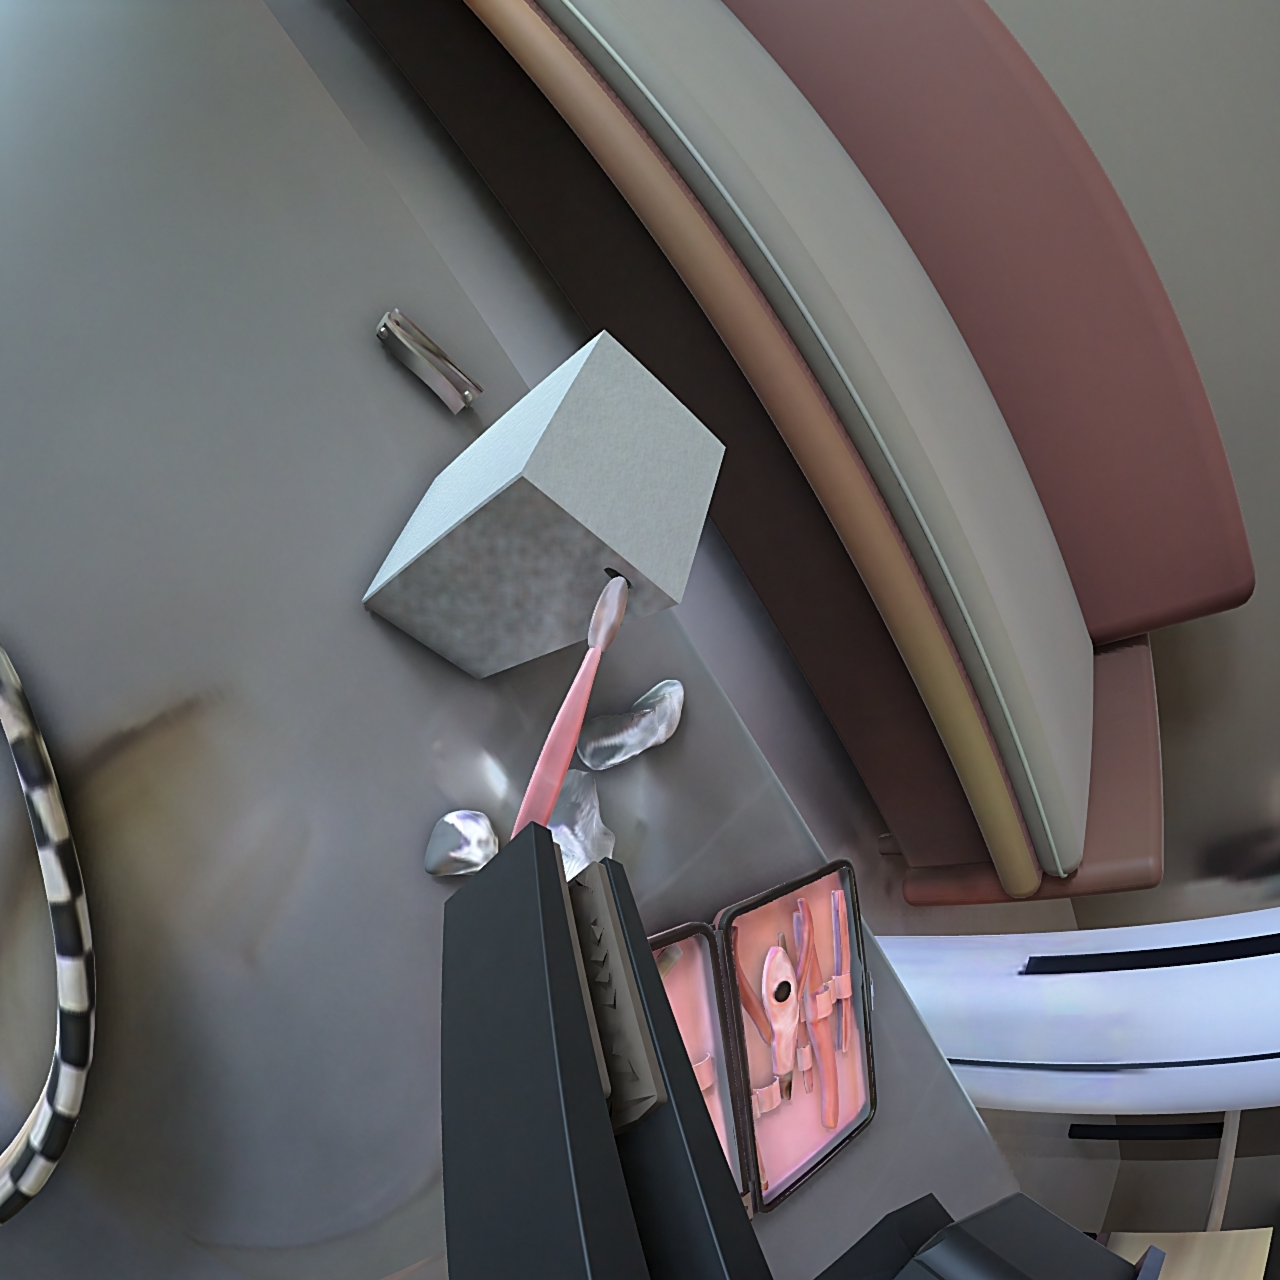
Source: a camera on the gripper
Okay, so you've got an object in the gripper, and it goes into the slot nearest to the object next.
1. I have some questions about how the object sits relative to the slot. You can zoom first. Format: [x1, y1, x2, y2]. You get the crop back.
[540, 520, 710, 690]
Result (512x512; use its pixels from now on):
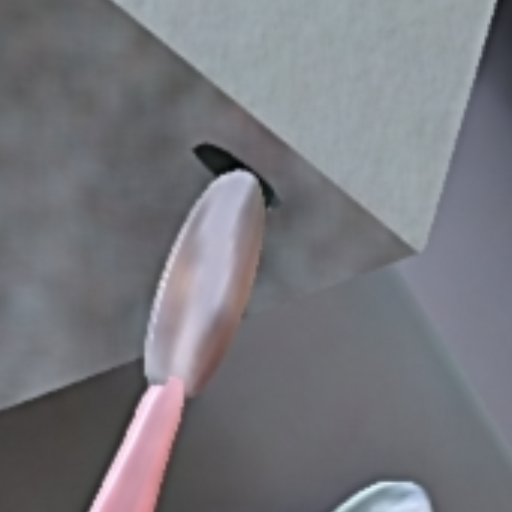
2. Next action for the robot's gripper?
Tilt the object's back end 11° toward the viewer, pivoting on its leading end. Shift the object 2.1 mm away from the viewer. Then slide it straight in.
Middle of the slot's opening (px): (238, 176)
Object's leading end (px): (245, 177)
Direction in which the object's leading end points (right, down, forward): [0.30, -0.89, 0.35]
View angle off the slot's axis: 55°
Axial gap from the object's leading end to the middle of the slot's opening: 1.3 mm
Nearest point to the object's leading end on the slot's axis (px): (233, 190)
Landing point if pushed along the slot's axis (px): (250, 162)
